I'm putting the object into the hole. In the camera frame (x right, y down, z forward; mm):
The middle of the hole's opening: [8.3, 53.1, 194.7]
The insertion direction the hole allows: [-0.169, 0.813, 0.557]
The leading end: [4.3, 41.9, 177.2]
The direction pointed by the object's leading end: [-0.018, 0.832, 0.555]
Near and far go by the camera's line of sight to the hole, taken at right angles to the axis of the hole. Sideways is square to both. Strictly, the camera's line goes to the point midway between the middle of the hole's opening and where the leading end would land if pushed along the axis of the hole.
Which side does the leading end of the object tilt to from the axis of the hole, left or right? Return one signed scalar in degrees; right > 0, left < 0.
9
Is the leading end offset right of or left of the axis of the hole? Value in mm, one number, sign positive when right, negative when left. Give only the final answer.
-5
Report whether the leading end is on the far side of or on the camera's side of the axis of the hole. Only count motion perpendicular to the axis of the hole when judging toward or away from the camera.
Camera's side
